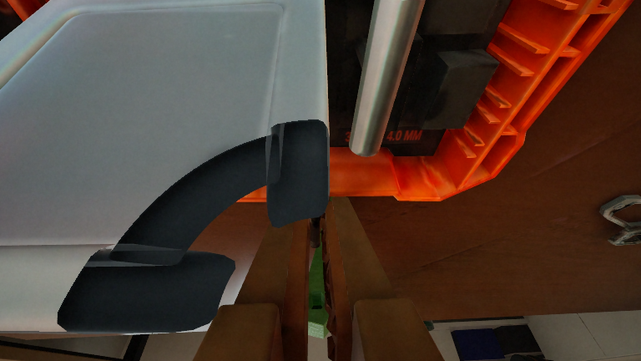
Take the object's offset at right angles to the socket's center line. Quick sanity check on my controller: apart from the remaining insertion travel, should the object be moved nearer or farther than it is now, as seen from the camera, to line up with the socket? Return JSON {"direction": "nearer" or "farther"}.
{"direction": "nearer"}
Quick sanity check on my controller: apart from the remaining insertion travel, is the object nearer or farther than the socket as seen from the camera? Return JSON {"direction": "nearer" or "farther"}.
{"direction": "farther"}
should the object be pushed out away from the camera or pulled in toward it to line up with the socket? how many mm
pulled in toward the camera, 8.5 mm
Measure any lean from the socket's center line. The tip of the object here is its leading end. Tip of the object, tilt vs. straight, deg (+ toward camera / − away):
24°
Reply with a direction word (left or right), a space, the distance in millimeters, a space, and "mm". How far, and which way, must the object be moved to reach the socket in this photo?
left 0.7 mm
